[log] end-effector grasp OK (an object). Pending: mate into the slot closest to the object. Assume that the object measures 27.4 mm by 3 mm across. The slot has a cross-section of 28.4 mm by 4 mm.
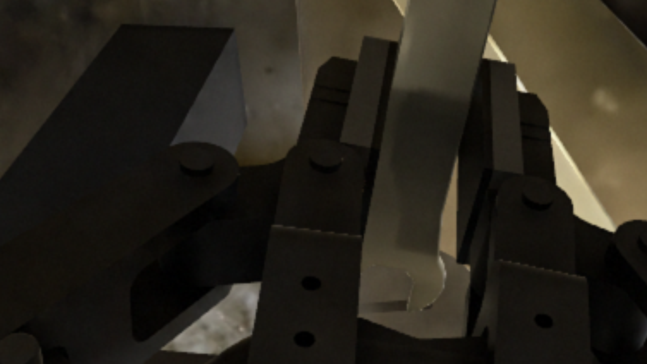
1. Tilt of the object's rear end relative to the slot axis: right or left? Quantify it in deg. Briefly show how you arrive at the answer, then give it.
Leading end at (381, 304)
50 mm back along its center line: (416, 152)
If it were straight, that would be at (342, 132)
The difference has a component of 66.4 px right
At about 4.73 px/mm, that's 66.4 / 4.73 = 14.0 mm
Its rear end leans asin(14.0 / 50) = 16° that way, so its leading end points left
Answer: 16° right

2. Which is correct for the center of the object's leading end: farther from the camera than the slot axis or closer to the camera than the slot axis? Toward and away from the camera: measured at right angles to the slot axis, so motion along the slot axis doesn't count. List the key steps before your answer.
Leading end at (381, 304), slot at (377, 307)
Gap along the axis ≈ 5.6 mm
Pushed straight in, it lands at (384, 320)
Its miss has a component of 14.1 px closer to the camera
Scale that way ≈ 2.64 px/mm
Offset = 14.1 / 2.64 = 5.3 mm
Answer: closer

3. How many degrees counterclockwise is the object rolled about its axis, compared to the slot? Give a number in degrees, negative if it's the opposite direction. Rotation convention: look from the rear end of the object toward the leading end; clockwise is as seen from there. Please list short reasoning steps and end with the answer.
Across its leading end, its midline runs from (343, 297) to (418, 310)
Matched to the slot, that would run from (343, 298) to (418, 309)
So it's rolled about 1° clockwise
Answer: -1

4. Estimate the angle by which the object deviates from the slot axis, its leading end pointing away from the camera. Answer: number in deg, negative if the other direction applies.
11
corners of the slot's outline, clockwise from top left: (324, 305), (432, 298), (432, 308), (322, 316)
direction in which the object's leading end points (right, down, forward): [-0.18, 0.68, 0.71]
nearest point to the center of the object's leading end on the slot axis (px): (373, 291)
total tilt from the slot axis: 20°
